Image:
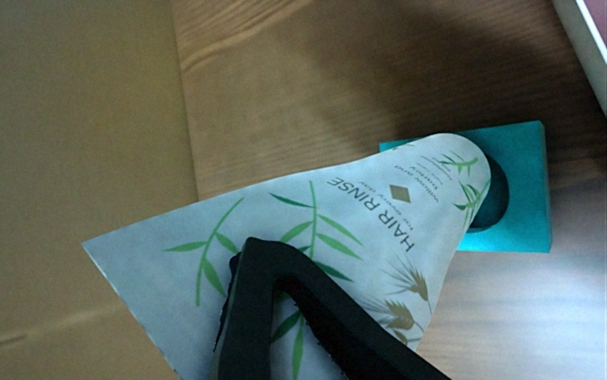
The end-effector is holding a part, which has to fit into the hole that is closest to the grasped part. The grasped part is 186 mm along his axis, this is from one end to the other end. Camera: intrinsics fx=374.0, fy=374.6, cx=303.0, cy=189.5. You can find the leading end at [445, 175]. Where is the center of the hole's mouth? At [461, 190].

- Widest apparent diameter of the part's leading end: 86 px
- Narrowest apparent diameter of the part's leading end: 81 px
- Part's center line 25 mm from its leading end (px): [431, 185]
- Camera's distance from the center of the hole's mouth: 24.0 cm
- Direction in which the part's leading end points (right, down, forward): [0.59, -0.24, 0.77]

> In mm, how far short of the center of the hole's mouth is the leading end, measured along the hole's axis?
Can't tell exactly from nearly end-on: roughly 0 to 14 mm. A side view would help.
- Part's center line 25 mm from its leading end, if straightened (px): [432, 175]
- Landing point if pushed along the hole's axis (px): [449, 174]

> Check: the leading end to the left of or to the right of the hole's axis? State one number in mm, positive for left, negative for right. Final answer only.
+7.1

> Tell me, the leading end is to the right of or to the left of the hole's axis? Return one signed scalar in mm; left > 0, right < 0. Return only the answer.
+7.1

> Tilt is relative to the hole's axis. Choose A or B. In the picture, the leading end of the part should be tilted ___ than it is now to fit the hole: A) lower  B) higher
A

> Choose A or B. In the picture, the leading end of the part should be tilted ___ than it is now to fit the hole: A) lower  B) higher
A

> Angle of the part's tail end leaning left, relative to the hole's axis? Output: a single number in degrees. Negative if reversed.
+1

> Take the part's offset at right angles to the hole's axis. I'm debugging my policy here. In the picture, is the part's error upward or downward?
Upward

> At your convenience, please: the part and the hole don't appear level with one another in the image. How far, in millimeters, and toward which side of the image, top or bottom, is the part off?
Toward the top, 9.3 mm
